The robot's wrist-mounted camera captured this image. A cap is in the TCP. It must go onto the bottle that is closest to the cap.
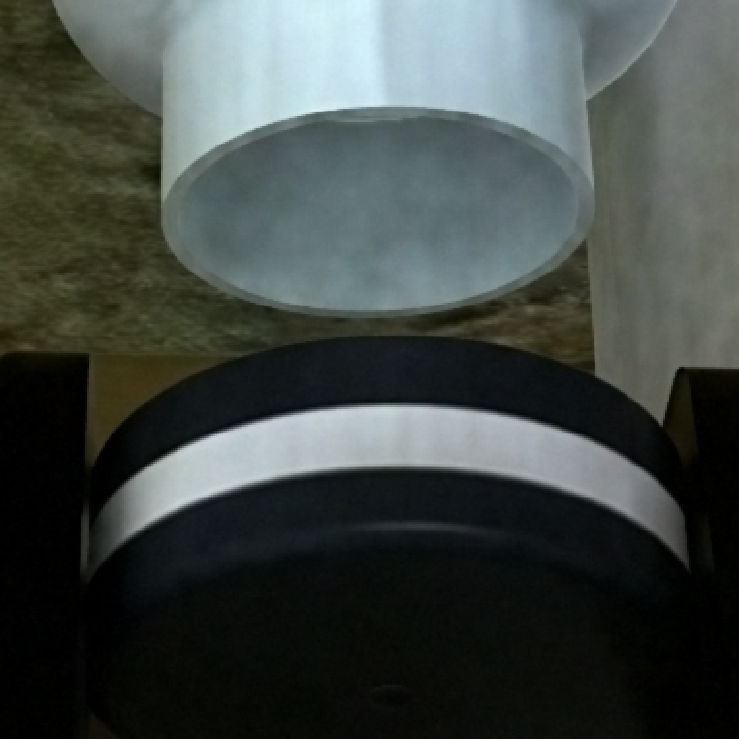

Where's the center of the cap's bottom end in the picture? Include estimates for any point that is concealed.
(386, 498)

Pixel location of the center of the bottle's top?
(378, 220)

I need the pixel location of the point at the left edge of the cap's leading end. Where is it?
(90, 505)

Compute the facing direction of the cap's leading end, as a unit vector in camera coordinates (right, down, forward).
[0.00, -0.79, 0.61]

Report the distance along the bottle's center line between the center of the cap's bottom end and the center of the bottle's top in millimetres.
23.1 mm

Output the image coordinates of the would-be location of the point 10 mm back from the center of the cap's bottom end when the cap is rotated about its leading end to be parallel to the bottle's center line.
(392, 641)

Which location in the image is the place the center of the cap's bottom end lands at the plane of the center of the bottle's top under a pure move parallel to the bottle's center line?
(374, 198)

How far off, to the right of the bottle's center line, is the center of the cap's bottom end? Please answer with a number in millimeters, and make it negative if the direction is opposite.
-0.2

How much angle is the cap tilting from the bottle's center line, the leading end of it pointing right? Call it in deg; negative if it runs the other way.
0.9

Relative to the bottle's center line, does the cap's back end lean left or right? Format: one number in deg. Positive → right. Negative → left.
-0.9

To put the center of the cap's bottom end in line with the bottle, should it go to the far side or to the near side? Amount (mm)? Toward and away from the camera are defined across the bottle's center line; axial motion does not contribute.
Far side, 3.3 mm

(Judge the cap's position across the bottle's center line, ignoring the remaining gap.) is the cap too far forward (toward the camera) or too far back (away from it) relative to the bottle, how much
too far forward, 3.3 mm

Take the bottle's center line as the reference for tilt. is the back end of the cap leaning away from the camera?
no
